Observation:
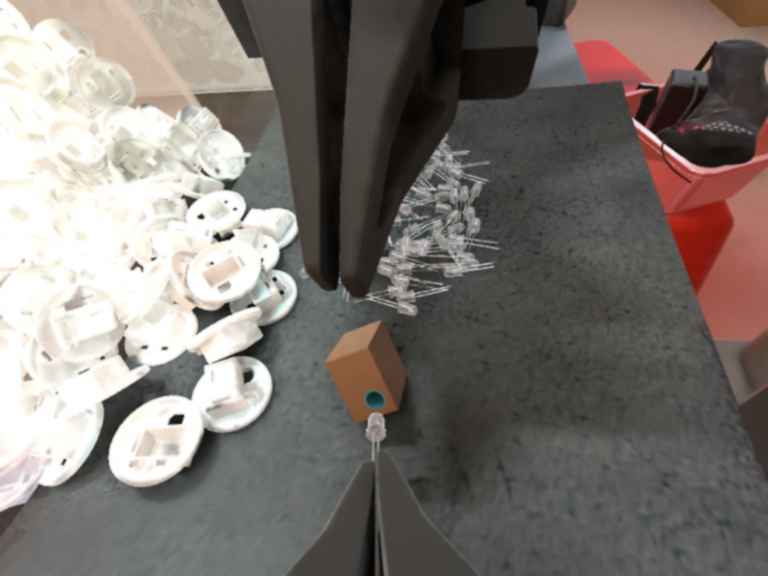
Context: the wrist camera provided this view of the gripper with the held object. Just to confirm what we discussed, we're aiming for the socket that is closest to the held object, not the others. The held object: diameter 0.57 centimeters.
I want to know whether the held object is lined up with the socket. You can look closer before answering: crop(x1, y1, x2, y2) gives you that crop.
crop(280, 330, 450, 500)
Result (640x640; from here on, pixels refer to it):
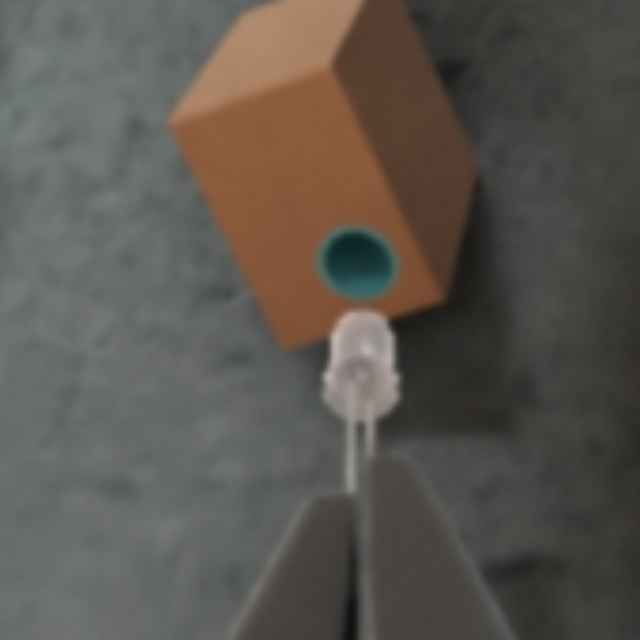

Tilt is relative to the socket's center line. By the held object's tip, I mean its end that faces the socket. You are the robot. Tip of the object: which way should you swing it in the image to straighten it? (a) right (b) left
a

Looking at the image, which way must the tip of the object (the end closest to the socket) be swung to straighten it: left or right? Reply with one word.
right
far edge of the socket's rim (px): (348, 292)
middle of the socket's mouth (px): (357, 263)
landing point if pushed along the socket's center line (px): (393, 235)
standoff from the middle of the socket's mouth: 14 mm
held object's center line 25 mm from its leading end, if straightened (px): (292, 538)
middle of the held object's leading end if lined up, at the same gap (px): (324, 355)
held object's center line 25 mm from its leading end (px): (354, 545)
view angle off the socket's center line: 33°
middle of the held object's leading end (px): (363, 325)

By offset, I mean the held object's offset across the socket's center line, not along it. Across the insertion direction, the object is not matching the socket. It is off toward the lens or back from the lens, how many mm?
Toward the lens, 4 mm.

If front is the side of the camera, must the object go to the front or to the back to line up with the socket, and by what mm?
To the back, 4 mm.
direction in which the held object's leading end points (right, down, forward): [0.01, -0.28, 0.96]
